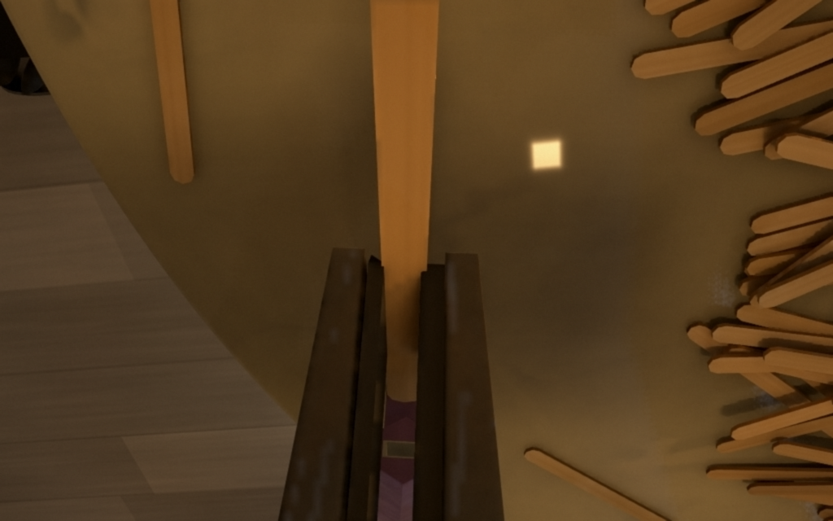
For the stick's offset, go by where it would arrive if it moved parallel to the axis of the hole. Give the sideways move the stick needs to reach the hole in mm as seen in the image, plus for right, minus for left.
+0.7 mm

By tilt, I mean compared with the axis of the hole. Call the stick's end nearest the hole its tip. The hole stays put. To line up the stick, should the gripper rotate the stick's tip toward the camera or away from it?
Rotate the tip 4° away from the camera.

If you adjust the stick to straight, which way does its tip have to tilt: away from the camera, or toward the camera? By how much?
Away from the camera, 4 degrees

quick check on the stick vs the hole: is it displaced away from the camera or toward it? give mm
away from the camera, 3.0 mm
